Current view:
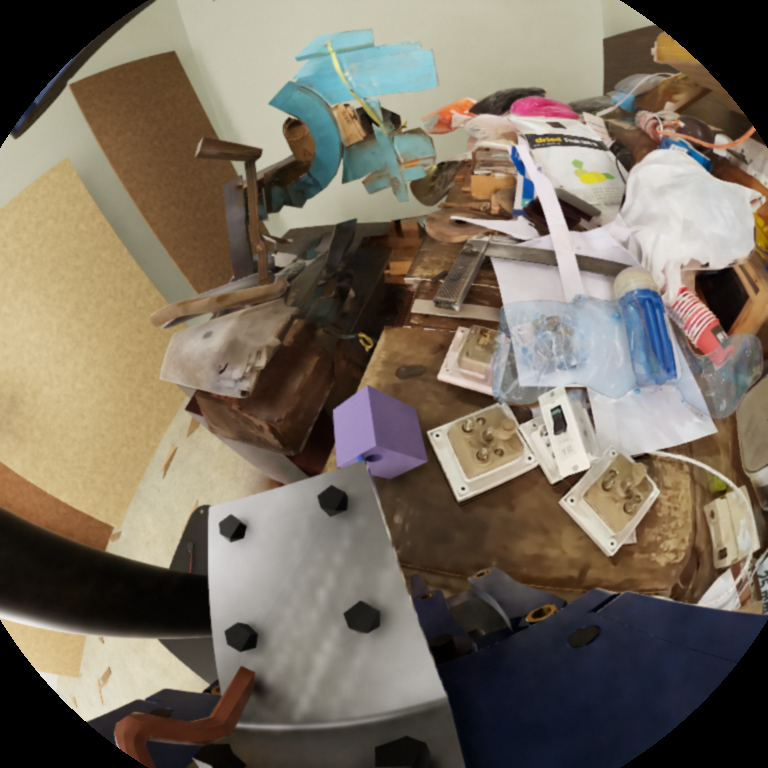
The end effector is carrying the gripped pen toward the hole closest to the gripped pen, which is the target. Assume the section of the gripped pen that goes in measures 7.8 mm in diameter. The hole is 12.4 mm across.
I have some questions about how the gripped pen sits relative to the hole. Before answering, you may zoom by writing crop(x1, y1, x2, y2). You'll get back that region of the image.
crop(300, 400, 400, 500)
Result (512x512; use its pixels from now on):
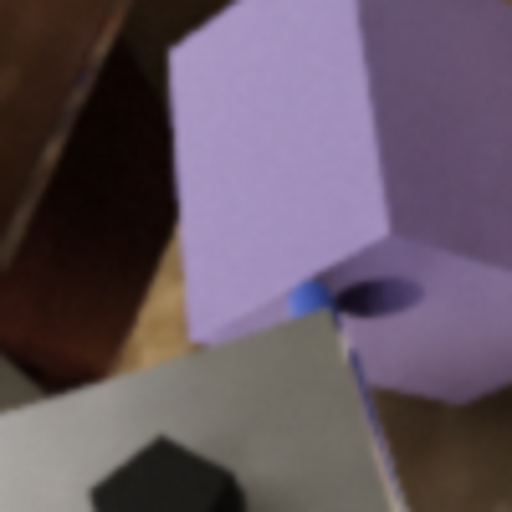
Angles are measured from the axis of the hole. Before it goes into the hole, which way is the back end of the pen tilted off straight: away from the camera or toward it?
The back end is tilted 12° toward the camera.
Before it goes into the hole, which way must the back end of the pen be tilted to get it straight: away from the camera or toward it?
The back end must be tilted 12° away from the camera.
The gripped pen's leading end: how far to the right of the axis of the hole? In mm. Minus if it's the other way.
-9
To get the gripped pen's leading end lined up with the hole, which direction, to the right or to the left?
Right
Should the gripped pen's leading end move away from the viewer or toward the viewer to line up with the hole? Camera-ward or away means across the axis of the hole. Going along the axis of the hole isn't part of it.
Away
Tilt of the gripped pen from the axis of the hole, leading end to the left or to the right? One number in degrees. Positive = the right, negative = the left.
-7
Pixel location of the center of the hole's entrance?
(378,298)
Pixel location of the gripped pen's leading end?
(307,291)
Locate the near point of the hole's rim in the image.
(377,278)
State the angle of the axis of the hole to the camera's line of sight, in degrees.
66
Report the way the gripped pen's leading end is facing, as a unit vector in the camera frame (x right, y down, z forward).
[-0.27, -0.62, 0.74]
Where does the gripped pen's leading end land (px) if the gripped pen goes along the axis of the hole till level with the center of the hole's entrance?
(306,279)
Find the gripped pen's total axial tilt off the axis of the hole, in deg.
14
